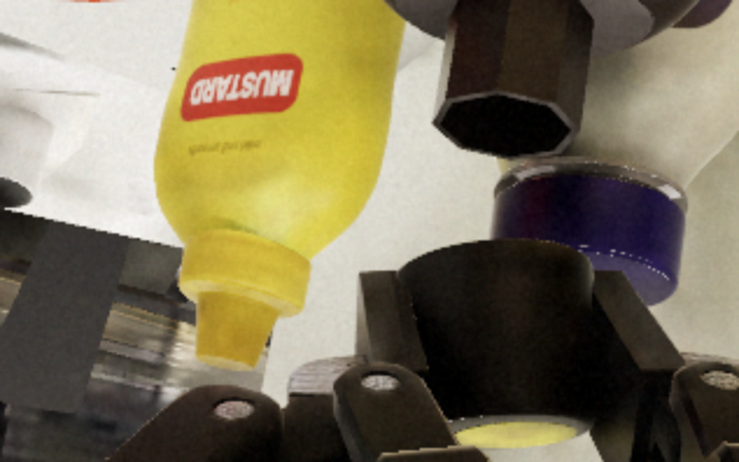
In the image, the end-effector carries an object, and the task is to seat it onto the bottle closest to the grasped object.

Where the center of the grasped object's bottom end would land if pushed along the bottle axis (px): (516, 106)
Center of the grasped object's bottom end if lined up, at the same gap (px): (480, 289)
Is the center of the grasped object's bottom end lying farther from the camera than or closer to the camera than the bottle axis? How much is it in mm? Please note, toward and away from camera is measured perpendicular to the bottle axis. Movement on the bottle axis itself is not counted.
Closer, 8.2 mm
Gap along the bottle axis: 30.9 mm
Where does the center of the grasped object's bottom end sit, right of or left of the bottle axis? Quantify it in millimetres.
Right, 1.5 mm
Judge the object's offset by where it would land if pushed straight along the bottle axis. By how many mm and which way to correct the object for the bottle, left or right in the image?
1.5 mm left
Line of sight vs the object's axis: 69.8 degrees
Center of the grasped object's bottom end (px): (491, 275)
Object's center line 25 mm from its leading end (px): (501, 425)
